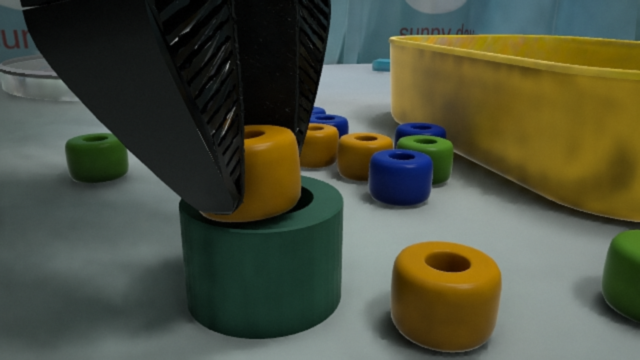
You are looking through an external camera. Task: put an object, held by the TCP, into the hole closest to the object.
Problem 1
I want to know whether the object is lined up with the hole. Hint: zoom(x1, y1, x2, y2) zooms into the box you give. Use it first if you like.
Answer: zoom(140, 80, 410, 350)
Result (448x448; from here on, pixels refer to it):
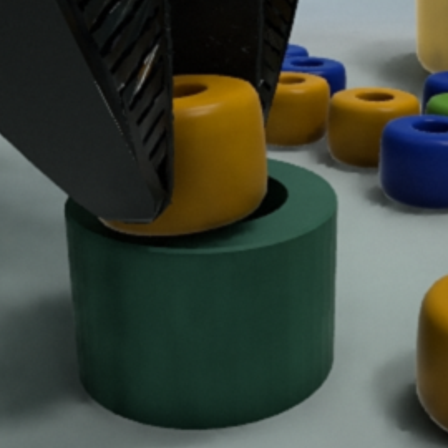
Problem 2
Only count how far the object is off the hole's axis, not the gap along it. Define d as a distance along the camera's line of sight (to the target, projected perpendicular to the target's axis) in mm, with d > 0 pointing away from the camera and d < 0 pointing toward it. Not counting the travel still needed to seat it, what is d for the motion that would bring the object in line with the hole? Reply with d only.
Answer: 9.3
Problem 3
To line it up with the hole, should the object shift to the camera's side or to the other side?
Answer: the other side
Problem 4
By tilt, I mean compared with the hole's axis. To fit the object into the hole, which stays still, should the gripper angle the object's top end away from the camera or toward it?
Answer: Angle the top end 1.9 degrees toward the camera.
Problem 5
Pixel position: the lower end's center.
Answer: [182, 208]
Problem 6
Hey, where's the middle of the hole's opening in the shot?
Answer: [203, 194]
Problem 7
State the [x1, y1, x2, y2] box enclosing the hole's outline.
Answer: [116, 166, 287, 227]
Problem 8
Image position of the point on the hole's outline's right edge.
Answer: [288, 191]
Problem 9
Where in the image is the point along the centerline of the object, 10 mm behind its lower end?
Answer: [175, 147]
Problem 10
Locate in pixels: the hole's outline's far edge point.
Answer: [201, 166]
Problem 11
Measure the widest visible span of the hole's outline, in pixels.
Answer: 172
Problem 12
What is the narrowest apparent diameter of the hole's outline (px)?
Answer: 60
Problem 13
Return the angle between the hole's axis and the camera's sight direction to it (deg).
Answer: 69.4
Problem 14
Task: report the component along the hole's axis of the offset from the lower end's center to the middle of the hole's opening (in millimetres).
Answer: 1.3
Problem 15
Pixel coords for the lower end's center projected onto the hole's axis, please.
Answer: [203, 187]
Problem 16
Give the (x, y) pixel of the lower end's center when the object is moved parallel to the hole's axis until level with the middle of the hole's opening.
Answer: [182, 215]
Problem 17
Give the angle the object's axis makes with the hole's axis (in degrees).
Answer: 4.8
